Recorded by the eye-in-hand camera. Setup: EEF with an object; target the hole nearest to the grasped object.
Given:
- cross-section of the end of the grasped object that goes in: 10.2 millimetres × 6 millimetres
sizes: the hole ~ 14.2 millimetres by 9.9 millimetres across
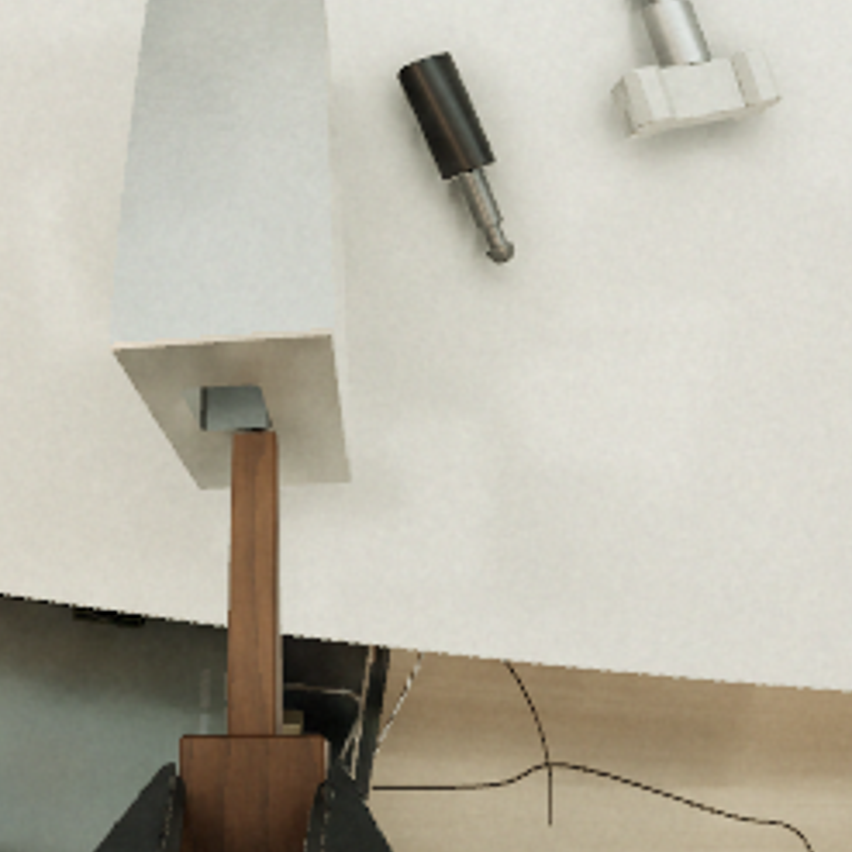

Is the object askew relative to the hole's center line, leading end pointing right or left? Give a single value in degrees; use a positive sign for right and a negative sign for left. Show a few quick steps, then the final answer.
Leading end at [256, 437]
50 mm back along its center line: [256, 814]
If it were straight, that would be at [260, 814]
The difference has a component of 4.1 px left
At about 7.96 px/mm, that's 4.1 / 7.96 = 0.5 mm
Its tail end leans asin(0.5 / 50) = 1° that way, so its leading end points right
Answer: 1
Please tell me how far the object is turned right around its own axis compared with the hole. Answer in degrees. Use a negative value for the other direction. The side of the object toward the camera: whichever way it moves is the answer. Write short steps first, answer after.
Across its leading end, its midline runs from [234, 438] to [278, 437]
Matched to the hole, that would run from [234, 438] to [278, 436]
So it's rolled about 2° right
Answer: 2
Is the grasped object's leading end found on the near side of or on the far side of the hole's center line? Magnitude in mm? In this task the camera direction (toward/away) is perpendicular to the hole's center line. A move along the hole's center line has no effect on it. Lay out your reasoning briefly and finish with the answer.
Leading end at [256, 437], hole at [228, 408]
Gap along the axis ≈ 0.9 mm
Pushed straight in, it lands at [256, 431]
Its miss has a component of 22.4 px to the far side
Scale that way ≈ 2.84 px/mm
Offset = 22.4 / 2.84 = 7.9 mm
Answer: 7.9 mm to the far side
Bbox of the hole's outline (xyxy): [178, 383, 273, 430]
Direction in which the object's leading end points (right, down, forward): [-0.02, -0.96, 0.27]
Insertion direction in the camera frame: [-0.03, -0.96, 0.27]
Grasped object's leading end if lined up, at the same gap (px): [228, 415]
